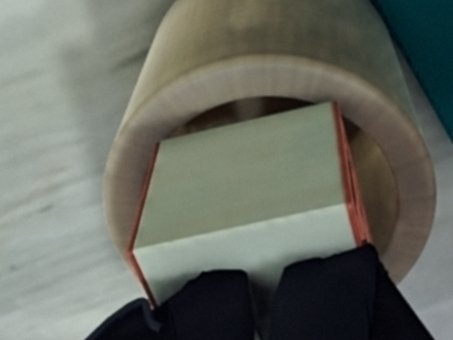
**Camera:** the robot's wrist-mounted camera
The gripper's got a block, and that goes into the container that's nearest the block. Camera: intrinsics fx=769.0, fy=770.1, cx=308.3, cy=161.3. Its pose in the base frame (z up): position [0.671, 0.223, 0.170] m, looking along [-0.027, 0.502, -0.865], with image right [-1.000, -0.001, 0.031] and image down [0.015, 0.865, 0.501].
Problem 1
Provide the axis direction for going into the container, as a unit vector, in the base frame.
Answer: [0.00, 0.00, -1.00]
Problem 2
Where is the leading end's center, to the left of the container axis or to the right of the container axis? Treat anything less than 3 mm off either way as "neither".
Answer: neither
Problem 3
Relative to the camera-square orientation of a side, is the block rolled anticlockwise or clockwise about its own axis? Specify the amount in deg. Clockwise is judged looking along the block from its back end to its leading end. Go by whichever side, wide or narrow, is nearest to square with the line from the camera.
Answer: anticlockwise, 16°
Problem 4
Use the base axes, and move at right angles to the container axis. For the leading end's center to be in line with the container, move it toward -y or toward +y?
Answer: +y
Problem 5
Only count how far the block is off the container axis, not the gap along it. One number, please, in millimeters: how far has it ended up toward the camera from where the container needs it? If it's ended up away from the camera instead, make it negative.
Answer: +4.9 mm
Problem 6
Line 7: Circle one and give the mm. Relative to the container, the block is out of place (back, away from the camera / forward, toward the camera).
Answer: Forward, toward the camera, 4.9 mm
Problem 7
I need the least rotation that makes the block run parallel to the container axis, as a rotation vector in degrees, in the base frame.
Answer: [2, 0, 0]
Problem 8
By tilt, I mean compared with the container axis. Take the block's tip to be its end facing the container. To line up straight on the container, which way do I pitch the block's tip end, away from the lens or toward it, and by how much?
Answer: Away from the lens, 2°
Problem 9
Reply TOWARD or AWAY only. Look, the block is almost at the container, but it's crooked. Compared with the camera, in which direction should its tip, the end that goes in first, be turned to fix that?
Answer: AWAY
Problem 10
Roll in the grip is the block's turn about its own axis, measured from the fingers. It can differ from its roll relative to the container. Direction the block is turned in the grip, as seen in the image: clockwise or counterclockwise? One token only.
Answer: counterclockwise
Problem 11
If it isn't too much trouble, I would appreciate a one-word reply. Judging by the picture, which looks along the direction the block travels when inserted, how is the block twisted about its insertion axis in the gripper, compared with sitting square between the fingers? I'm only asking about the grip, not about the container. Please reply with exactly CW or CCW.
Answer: CCW
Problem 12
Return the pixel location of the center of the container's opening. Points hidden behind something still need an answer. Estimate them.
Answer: [271, 212]
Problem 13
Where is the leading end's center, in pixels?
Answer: [268, 192]
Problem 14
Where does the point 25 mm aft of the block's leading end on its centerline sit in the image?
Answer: [267, 290]
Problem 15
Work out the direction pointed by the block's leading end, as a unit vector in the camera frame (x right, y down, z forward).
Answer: [-0.03, -0.53, 0.85]
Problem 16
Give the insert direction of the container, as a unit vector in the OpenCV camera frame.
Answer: [-0.03, -0.50, 0.86]
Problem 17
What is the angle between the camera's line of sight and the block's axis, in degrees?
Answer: 34°
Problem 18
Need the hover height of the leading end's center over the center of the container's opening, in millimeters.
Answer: 1.0 mm
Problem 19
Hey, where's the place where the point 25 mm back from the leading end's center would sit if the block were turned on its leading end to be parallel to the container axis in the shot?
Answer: [266, 286]
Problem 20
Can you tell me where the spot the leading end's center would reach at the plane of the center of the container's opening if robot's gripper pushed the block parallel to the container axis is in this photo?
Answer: [269, 189]
